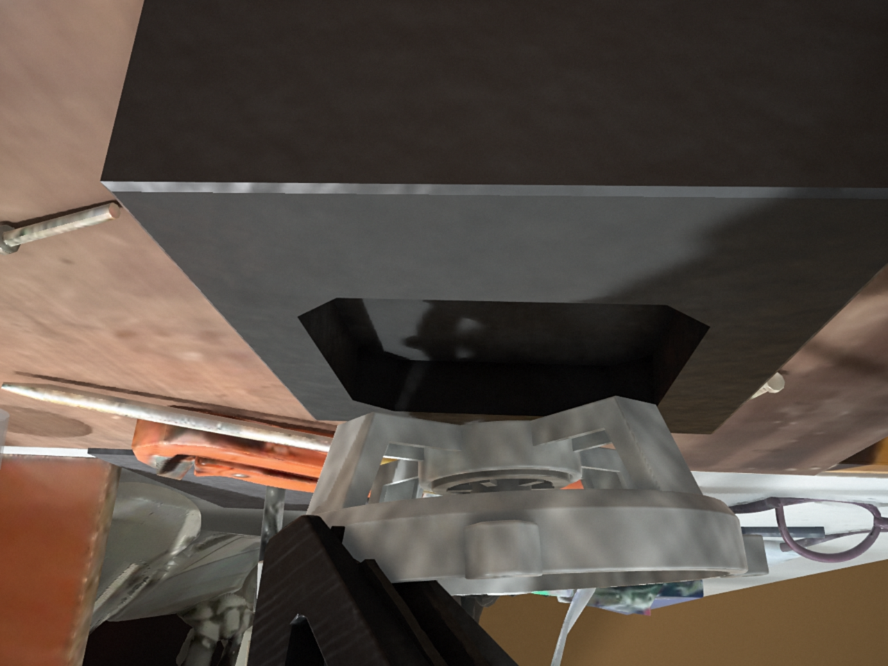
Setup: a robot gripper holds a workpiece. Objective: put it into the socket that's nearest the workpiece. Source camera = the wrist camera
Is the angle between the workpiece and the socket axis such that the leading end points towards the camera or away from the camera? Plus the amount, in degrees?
Towards, 1°
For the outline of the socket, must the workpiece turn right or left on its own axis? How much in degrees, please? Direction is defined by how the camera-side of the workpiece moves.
Right, 1°
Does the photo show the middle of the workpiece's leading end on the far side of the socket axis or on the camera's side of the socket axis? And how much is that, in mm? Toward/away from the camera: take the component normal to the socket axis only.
Far side, 13.2 mm
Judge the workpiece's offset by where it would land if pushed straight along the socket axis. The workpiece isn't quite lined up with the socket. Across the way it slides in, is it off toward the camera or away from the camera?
away
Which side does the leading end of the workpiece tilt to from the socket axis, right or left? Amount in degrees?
Left, 6°
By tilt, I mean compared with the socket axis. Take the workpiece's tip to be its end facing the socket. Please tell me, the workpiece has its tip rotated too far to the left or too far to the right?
Too far to the left.
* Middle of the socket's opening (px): (500, 369)
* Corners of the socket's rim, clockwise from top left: (283, 296), (724, 306), (648, 420), (359, 410)
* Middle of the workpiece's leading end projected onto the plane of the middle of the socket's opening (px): (498, 389)
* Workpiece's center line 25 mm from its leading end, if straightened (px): (493, 565)
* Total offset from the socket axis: 13.2 mm
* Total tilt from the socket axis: 6°
